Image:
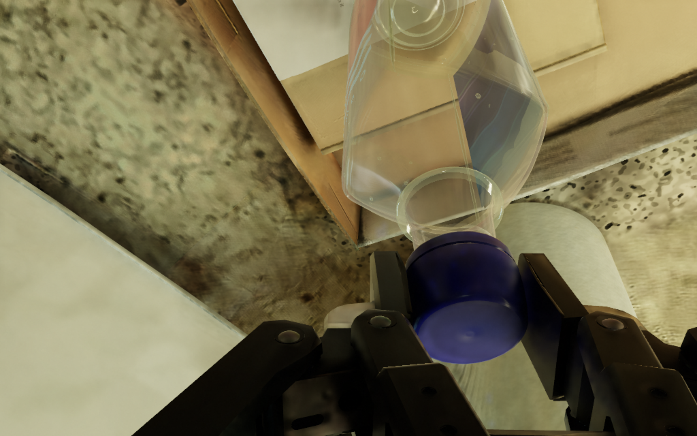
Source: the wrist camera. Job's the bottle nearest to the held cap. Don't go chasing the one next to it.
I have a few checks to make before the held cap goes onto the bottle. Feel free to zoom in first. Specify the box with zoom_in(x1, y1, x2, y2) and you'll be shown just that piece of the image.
zoom_in(340, 210, 530, 400)
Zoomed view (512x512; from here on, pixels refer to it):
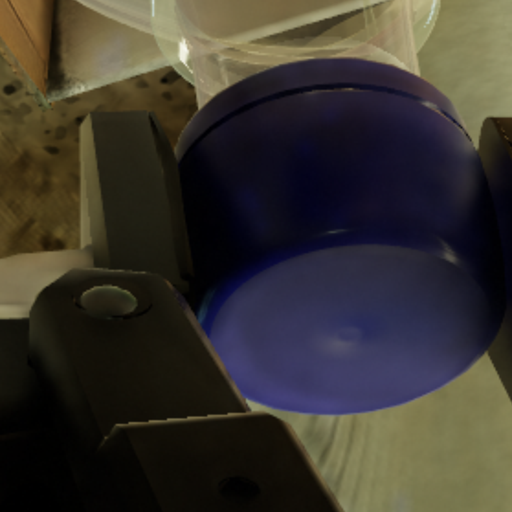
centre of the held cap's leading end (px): [317, 158]
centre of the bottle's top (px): [312, 121]
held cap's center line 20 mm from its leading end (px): [346, 319]
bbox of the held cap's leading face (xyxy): [170, 51, 467, 253]
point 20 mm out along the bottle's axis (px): [335, 269]
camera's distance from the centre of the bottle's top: 17.5 cm
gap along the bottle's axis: 4.7 mm
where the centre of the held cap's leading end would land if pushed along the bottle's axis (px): [312, 125]
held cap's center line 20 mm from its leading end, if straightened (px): [341, 314]

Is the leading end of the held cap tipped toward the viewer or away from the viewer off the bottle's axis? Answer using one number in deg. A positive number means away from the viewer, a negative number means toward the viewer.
-2
